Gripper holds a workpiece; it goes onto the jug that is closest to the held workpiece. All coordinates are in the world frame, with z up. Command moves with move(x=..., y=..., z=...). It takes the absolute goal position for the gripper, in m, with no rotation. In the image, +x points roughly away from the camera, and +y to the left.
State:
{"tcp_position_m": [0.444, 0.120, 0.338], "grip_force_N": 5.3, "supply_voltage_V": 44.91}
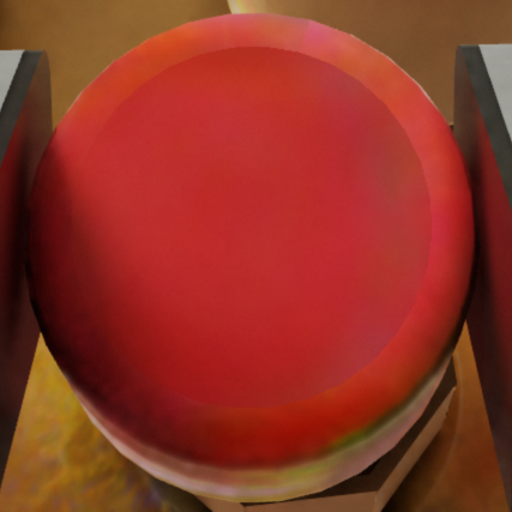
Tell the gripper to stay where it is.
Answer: move(x=0.444, y=0.120, z=0.338)
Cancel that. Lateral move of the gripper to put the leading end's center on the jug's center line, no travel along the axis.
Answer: move(x=0.441, y=0.117, z=0.338)
